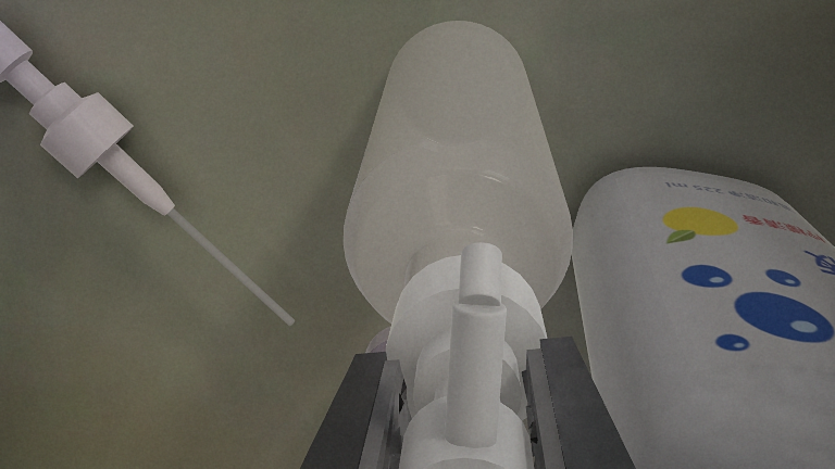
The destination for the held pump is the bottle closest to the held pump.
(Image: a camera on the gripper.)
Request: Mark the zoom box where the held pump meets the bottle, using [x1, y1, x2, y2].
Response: [210, 39, 640, 469]
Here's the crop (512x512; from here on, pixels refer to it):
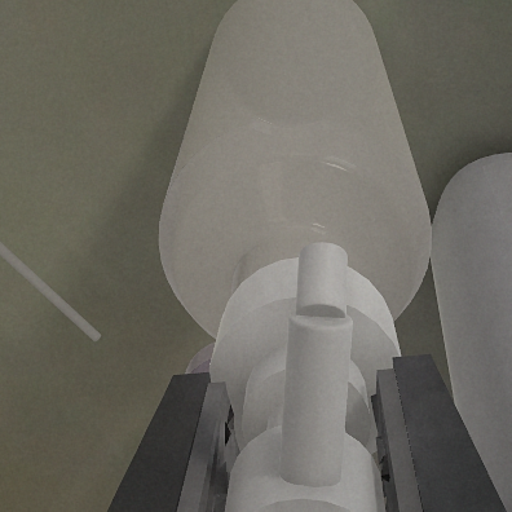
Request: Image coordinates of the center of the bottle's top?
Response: (294, 284)
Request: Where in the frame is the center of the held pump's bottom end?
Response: (306, 338)
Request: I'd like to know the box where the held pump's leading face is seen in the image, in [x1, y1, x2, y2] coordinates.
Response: [219, 254, 394, 418]
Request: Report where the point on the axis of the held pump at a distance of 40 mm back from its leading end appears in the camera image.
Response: (307, 492)
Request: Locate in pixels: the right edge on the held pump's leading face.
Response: (395, 338)
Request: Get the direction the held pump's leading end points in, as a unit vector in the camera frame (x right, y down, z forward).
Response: [0.06, -0.26, 0.96]
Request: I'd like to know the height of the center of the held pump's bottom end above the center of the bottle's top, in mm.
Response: 12.1 mm
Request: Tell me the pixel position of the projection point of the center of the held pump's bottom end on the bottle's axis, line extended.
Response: (294, 328)
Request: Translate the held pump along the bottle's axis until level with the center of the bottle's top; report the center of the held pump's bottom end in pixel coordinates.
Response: (305, 294)
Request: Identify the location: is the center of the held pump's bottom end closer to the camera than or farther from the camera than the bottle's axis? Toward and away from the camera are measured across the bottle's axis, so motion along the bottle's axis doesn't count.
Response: Farther
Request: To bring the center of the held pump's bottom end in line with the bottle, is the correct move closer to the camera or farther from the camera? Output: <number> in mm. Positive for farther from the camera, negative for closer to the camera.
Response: -1.7
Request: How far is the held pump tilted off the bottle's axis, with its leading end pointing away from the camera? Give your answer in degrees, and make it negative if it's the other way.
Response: 13
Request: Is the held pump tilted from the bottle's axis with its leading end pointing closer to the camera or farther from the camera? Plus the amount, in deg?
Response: Farther, 13°
